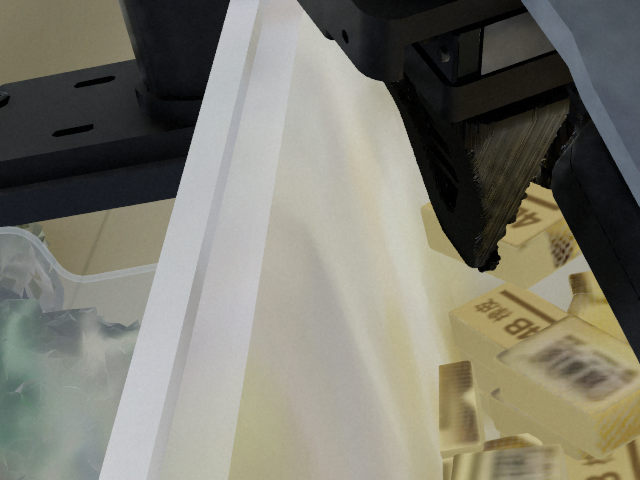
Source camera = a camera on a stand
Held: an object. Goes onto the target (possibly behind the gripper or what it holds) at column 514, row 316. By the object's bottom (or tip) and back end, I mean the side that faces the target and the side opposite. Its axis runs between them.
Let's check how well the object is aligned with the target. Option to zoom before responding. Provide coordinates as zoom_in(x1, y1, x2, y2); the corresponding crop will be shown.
zoom_in(330, 90, 630, 390)
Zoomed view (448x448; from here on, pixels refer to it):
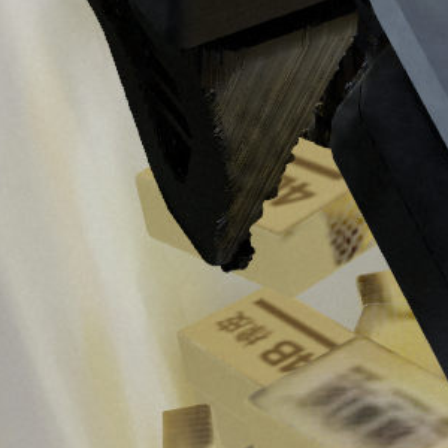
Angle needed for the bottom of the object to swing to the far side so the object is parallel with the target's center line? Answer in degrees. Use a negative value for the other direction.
-1
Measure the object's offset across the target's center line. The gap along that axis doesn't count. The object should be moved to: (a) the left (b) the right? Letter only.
a
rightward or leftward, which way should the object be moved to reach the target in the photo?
leftward
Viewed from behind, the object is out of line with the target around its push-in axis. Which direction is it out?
Counterclockwise
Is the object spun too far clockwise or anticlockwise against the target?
anticlockwise
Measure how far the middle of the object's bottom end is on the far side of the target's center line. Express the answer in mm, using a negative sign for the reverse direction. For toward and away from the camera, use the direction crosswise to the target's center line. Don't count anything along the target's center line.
3
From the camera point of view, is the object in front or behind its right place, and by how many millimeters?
Behind, 3 mm
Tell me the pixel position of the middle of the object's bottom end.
x=270, y=235
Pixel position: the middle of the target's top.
x=274, y=337
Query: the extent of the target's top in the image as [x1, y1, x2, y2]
[172, 279, 382, 400]
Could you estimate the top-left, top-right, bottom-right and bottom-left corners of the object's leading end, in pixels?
x=145, y=238, x=249, y=174, x=399, y=233, x=292, y=302
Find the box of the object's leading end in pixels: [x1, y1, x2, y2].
[145, 174, 399, 302]
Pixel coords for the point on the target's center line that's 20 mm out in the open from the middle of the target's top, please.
x=251, y=222
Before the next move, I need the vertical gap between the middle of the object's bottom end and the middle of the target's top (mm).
16 mm
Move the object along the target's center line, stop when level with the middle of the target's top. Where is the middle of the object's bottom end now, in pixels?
x=288, y=324
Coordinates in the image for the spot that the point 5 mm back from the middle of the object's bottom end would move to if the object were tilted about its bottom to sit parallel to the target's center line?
x=264, y=206
